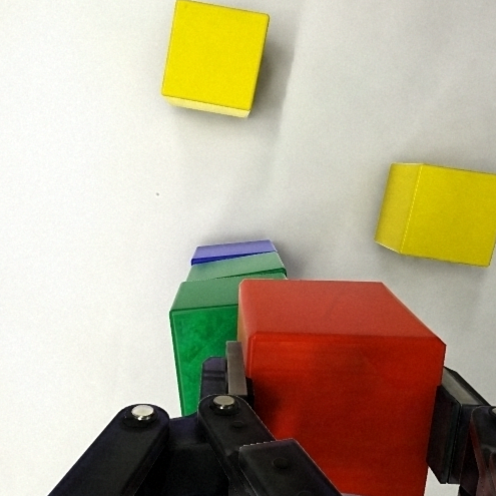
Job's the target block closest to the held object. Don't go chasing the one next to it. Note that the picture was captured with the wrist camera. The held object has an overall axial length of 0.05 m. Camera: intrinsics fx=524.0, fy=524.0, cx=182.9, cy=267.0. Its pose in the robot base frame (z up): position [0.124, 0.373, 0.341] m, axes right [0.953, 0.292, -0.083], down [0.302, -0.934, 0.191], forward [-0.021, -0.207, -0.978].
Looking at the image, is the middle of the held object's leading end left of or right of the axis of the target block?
Right
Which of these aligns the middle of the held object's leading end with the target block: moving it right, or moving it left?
Left
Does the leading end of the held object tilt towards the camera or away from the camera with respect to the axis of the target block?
Towards
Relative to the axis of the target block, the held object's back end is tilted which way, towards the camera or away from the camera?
Away
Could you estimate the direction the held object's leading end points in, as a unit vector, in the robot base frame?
[-0.05, 0.06, -1.00]
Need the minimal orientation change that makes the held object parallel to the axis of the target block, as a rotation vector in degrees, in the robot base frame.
[-4, -3, 0]
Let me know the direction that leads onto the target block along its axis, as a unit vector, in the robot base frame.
[0.00, 0.00, -1.00]
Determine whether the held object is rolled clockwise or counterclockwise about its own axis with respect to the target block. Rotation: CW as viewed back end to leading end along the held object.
Clockwise
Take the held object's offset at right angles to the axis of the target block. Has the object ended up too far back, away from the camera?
No
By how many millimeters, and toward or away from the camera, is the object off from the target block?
6.8 mm toward the camera.
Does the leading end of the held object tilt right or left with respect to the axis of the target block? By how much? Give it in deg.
0°
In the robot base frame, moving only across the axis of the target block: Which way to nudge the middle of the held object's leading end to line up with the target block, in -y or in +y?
-y
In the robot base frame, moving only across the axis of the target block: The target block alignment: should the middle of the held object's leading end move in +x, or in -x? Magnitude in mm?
-x, 18.7 mm
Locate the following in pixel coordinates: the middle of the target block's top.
(239, 367)
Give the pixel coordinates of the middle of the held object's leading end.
(307, 345)
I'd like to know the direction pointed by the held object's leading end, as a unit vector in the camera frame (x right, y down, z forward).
[0.06, -0.26, 0.96]
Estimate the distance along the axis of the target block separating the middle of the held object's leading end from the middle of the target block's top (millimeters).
9.7 mm
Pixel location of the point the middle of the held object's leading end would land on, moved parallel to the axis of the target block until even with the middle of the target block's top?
(303, 336)
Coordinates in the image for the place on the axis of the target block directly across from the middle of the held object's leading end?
(239, 377)
